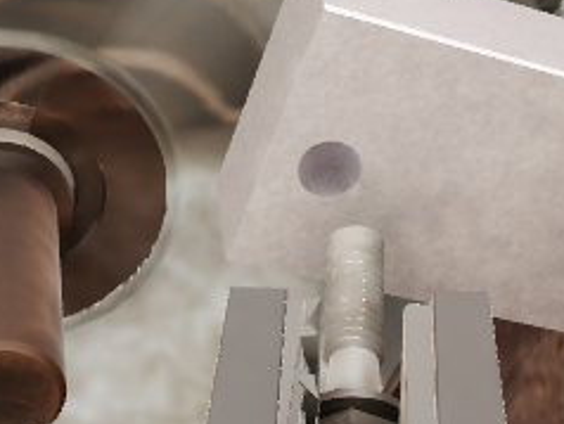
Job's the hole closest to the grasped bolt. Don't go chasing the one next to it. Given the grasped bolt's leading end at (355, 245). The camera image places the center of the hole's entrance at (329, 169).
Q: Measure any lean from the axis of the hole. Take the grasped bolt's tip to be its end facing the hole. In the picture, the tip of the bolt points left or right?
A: right
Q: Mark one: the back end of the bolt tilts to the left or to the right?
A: left
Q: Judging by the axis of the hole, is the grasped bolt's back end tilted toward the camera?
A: No
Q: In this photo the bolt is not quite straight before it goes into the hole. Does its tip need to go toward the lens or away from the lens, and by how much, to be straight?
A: Away from the lens, 11.8°
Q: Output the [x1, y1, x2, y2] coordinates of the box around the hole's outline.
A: [297, 141, 361, 196]
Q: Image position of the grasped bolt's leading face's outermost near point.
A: (349, 226)
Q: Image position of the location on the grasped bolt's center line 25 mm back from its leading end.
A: (353, 394)
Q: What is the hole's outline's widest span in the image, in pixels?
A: 65 px
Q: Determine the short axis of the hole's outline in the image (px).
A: 55 px
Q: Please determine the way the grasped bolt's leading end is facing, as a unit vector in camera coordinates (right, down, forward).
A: [-0.04, -0.70, 0.71]
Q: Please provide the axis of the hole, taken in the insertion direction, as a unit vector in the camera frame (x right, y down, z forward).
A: [-0.21, -0.51, 0.83]
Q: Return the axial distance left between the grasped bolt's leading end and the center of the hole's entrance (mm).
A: 20.9 mm
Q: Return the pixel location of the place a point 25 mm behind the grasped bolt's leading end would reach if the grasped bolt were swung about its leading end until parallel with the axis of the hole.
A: (384, 358)
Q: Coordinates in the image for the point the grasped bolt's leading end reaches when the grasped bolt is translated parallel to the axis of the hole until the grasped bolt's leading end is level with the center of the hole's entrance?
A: (335, 167)
